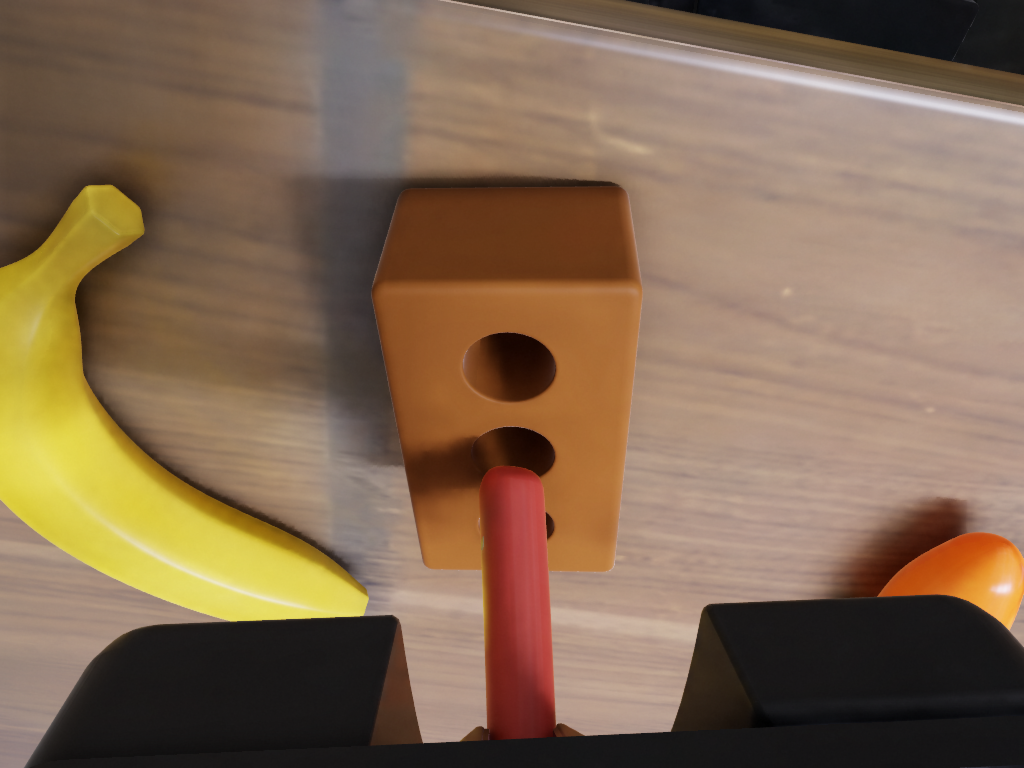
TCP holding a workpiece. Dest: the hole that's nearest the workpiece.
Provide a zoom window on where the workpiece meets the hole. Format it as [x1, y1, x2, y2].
[290, 348, 710, 768]
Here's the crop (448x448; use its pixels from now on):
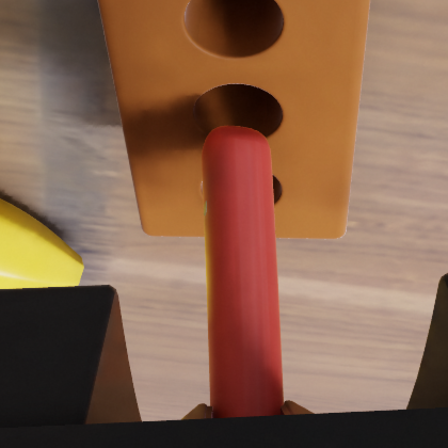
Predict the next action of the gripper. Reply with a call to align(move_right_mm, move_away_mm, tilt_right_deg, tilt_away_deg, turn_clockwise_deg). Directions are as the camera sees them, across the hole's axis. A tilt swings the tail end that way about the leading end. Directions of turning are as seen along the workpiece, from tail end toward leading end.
align(0.4, -0.1, -1, -15, 0)
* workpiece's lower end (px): [235, 131]
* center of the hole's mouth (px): [237, 115]
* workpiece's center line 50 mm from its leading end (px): [225, 372]
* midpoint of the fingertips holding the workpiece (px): [241, 422]
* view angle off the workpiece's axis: 63.9 degrees
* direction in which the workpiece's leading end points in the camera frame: [0.03, -0.84, 0.54]
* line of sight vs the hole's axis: 47.9 degrees
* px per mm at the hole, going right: 4.5
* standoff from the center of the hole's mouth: 4.8 mm
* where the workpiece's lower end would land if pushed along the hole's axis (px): [235, 115]
